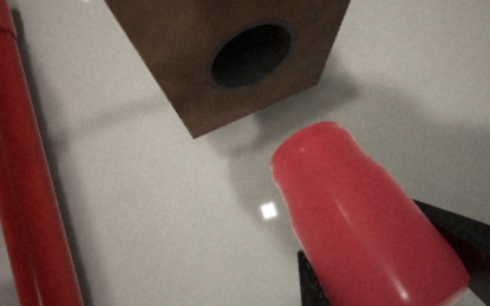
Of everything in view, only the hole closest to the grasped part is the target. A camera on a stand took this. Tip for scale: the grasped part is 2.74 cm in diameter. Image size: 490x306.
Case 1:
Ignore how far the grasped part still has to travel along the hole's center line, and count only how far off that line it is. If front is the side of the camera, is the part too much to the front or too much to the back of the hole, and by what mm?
Too much to the back, 2 mm.
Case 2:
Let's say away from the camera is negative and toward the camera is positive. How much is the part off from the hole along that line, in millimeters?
-2 mm
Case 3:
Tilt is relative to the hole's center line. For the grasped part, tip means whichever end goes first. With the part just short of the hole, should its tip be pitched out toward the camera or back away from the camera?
Out toward the camera
